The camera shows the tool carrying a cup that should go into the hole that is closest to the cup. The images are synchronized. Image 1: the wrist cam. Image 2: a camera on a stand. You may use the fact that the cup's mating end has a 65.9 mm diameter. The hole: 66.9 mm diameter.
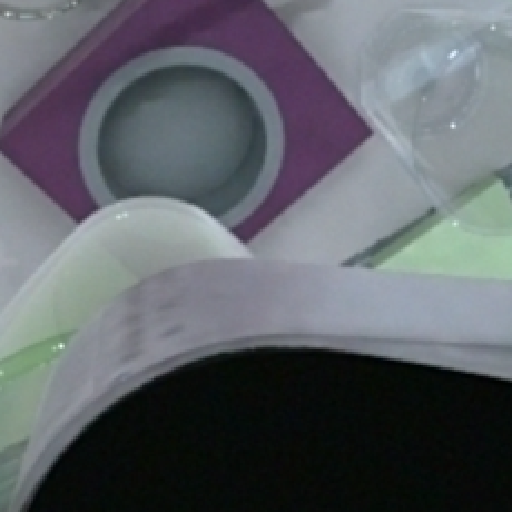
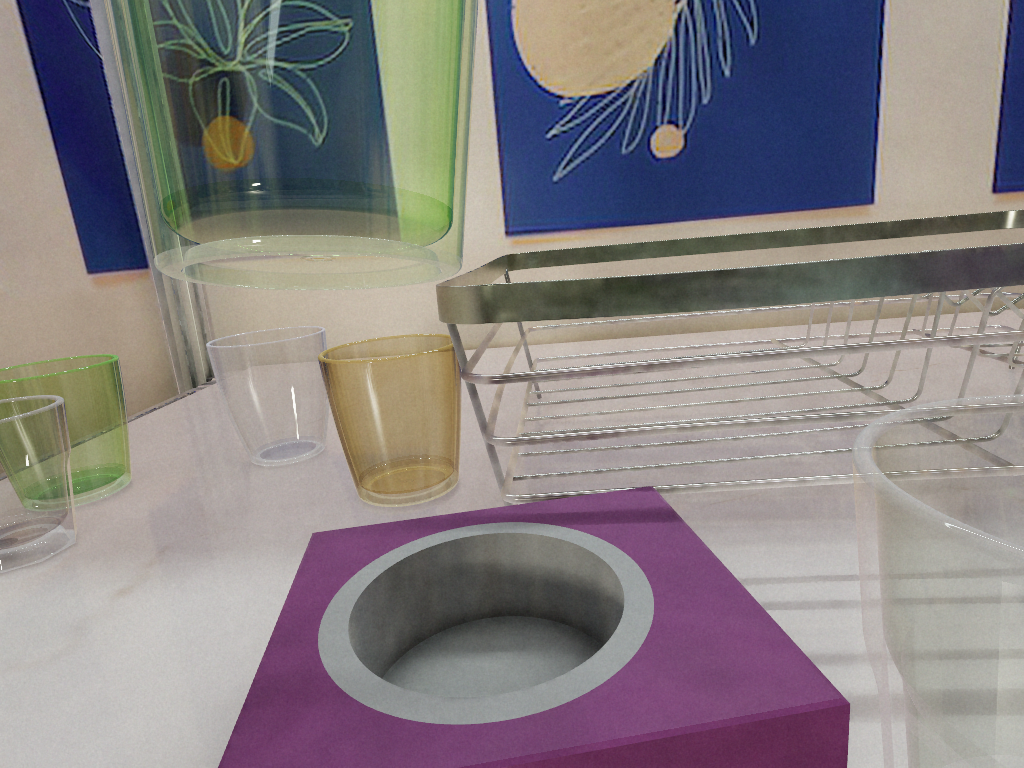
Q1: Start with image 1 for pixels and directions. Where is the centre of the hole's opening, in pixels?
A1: (182, 148)
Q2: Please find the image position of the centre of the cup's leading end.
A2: (150, 293)
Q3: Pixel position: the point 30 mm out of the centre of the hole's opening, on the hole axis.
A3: (193, 174)
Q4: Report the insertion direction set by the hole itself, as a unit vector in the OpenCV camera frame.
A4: [-0.07, -0.43, 0.90]
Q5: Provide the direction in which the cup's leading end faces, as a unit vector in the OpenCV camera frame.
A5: [0.00, -0.26, 0.96]
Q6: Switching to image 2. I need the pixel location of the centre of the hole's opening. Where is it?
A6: (486, 597)
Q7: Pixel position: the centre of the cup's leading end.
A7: (319, 275)
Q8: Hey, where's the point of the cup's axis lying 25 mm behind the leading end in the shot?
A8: (312, 154)
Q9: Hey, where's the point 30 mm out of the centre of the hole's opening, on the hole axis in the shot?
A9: (474, 484)
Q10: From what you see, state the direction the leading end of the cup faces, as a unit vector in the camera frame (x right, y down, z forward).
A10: [0.04, 1.00, 0.05]
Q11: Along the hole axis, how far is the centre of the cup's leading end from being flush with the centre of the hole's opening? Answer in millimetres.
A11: 81.6 mm
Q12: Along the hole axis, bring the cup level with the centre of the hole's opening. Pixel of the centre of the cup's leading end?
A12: (374, 615)
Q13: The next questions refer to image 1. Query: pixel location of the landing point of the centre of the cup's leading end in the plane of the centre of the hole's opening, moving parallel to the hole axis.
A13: (132, 194)
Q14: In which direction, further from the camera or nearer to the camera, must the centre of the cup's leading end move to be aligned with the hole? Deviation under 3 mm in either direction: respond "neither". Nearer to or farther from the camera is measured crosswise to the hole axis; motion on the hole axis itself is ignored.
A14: Nearer
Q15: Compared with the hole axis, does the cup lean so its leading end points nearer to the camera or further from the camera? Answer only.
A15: Further
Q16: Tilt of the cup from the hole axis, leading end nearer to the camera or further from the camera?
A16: Further
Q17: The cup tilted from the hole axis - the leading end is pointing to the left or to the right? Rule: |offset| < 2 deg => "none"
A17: none
